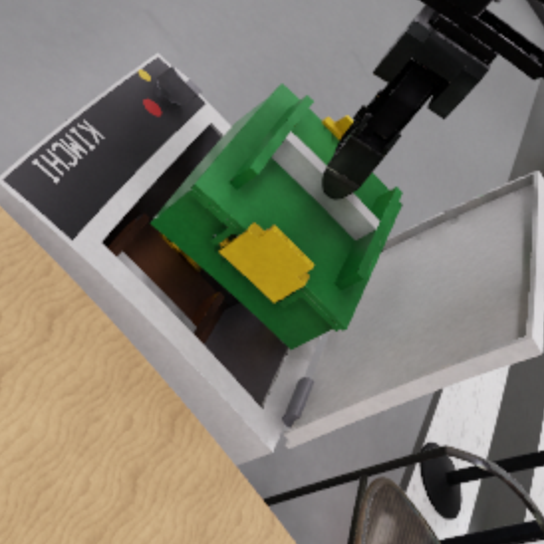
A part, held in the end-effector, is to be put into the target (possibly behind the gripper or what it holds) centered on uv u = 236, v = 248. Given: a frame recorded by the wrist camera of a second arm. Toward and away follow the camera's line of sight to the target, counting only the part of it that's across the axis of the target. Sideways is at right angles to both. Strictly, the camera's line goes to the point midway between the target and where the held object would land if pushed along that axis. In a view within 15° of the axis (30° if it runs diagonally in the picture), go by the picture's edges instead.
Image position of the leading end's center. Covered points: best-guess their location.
[262, 226]
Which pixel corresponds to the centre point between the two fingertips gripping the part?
[326, 192]
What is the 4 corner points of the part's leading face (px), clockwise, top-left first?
[235, 122], [350, 233], [291, 350], [149, 223]
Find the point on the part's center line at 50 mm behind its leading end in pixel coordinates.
[304, 198]
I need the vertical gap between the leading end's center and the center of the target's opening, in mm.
21.4 mm
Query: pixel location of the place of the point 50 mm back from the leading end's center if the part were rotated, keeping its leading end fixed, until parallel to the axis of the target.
[310, 201]
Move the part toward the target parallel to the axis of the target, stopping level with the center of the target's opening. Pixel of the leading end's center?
[243, 236]
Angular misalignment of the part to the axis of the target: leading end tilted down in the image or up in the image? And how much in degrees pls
down, 4°
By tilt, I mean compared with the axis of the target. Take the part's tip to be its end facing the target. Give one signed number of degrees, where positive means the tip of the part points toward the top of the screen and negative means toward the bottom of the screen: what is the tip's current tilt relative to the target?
-4
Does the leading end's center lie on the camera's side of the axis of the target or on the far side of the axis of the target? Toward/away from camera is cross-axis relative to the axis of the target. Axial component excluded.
far side
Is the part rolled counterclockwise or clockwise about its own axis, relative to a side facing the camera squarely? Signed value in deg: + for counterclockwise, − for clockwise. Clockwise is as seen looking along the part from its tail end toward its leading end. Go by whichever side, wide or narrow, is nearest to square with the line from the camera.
13
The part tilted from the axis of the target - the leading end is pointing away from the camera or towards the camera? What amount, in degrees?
away, 7°
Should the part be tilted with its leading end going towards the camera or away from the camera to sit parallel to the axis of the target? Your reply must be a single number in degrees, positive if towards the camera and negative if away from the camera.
7
